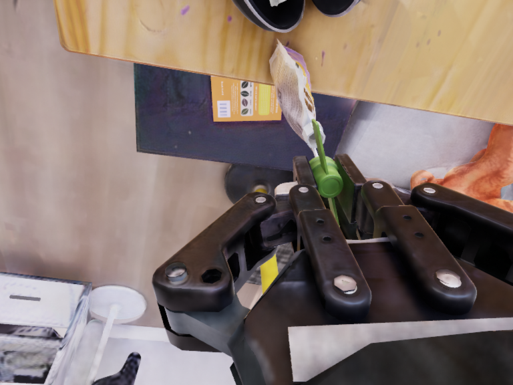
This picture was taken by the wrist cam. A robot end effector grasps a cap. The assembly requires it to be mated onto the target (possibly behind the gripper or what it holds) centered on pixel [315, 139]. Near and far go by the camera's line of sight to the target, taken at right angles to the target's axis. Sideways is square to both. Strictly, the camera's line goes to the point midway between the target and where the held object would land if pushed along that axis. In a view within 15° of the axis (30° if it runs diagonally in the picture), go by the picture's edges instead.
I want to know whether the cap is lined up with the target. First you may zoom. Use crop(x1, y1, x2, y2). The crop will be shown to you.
crop(270, 100, 380, 210)
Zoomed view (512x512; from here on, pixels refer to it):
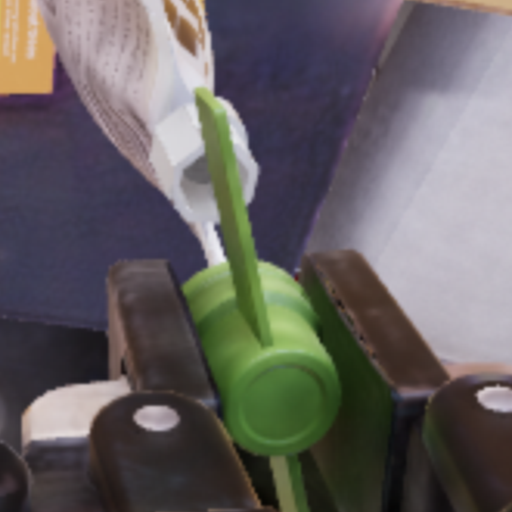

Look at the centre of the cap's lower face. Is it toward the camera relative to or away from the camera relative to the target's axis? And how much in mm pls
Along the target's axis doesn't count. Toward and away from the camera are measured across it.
Away, 0.2 mm

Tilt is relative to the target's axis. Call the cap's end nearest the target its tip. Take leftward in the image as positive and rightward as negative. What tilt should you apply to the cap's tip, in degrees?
-5°

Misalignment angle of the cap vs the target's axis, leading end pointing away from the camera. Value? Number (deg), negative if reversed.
8

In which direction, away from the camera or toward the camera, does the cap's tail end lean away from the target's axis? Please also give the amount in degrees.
Toward, 8°
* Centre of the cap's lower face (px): [233, 330]
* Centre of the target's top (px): [213, 183]
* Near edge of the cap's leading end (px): [201, 269]
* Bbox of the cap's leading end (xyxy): [157, 258, 308, 400]
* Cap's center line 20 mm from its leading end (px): [285, 406]
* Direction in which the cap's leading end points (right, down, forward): [-0.09, -0.46, 0.88]
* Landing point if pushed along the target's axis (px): [174, 205]
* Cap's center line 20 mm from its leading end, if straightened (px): [280, 432]
